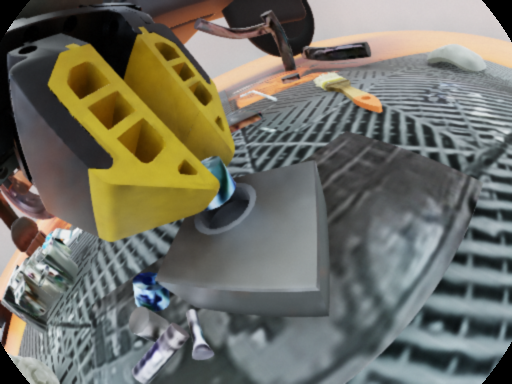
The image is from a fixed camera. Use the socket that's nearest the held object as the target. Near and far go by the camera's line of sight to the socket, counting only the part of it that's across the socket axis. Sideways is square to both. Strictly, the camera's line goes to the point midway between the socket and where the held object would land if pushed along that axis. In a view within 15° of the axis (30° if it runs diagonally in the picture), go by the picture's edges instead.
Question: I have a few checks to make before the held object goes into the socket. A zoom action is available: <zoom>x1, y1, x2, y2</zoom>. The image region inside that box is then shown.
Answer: <zoom>150, 150, 250, 250</zoom>
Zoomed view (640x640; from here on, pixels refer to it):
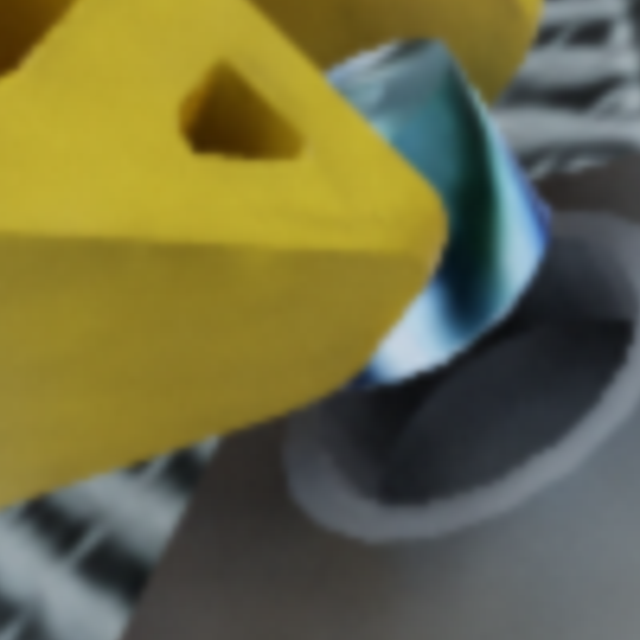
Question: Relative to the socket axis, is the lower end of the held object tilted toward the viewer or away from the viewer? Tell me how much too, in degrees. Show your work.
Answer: If it were straight, the held object would be seen about 59° from end-on
It's seen about 63° from end-on
Its top leans 63 - 59 = 4° away from the viewer, so its lower end points toward the viewer
=> toward, 4 degrees
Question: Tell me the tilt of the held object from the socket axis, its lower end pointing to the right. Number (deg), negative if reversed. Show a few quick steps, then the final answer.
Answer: Lower end at (429, 294)
10 mm back along its center line: (344, 169)
If it were straight, that would be at (348, 171)
The difference has a component of 2.3 px to the left
At about 17.03 px/mm, that's 2.3 / 17.03 = 0.1 mm
Its top leans asin(0.1 / 10) = 1° that way, so its lower end points to the right
=> +1
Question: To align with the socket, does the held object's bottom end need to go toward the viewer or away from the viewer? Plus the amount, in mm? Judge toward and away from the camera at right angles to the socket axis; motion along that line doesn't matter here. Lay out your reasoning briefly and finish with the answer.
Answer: Lower end at (429, 294), socket at (471, 360)
Gap along the axis ≈ 4.7 mm
Pushed straight in, it lands at (465, 346)
Its miss has a component of 15.4 px away from the viewer
Scale that way ≈ 8.74 px/mm
Offset = 15.4 / 8.74 = 1.8 mm
=> toward, 1.8 mm
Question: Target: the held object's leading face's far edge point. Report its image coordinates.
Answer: (397, 245)
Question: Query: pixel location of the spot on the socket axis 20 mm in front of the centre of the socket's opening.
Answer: (305, 111)
